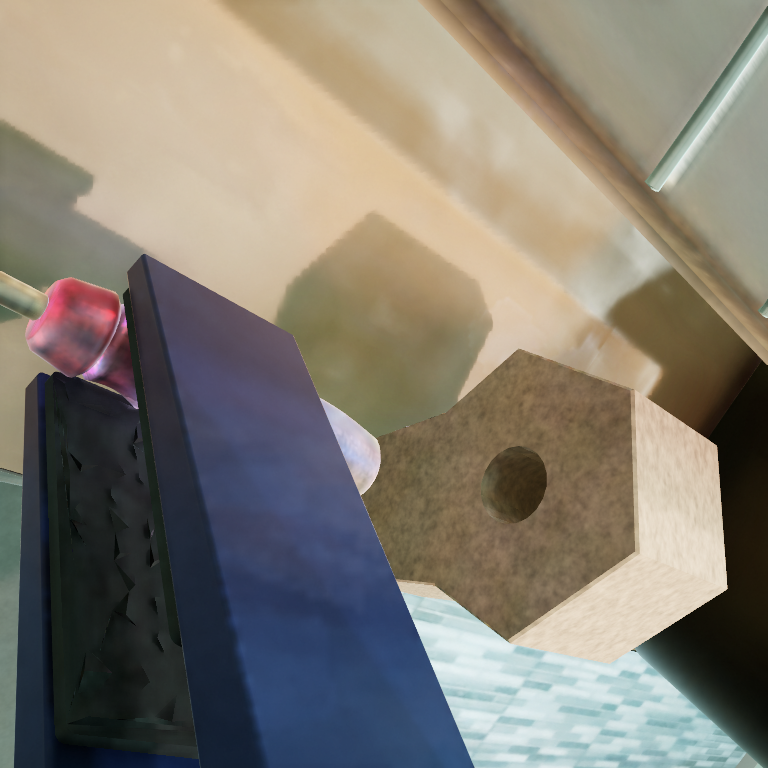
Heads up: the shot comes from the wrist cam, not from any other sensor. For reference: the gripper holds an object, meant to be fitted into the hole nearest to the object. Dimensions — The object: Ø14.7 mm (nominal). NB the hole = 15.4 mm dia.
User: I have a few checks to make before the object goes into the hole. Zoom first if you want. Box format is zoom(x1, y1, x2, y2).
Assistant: zoom(330, 340, 630, 640)
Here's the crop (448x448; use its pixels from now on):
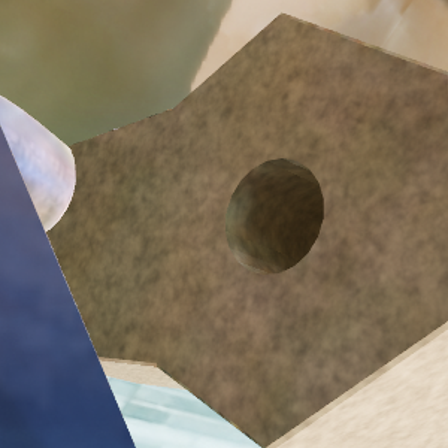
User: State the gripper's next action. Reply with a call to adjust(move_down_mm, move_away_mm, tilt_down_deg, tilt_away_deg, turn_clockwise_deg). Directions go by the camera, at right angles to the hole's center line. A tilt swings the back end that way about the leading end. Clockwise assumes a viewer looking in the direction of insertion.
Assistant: adjust(-7.8, -4.8, 5, -5, 0)
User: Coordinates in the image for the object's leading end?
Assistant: [44, 194]
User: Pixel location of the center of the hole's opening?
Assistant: [273, 215]
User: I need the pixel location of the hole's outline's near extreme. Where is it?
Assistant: [319, 232]
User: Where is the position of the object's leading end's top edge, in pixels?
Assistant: [68, 145]
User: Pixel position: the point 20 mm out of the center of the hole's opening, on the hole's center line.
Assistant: [175, 173]
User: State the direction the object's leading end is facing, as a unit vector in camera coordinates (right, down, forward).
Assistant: [0.70, 0.43, 0.57]
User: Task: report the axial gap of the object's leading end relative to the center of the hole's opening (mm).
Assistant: 33.9 mm
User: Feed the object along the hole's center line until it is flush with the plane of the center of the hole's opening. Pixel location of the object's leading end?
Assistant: [225, 260]
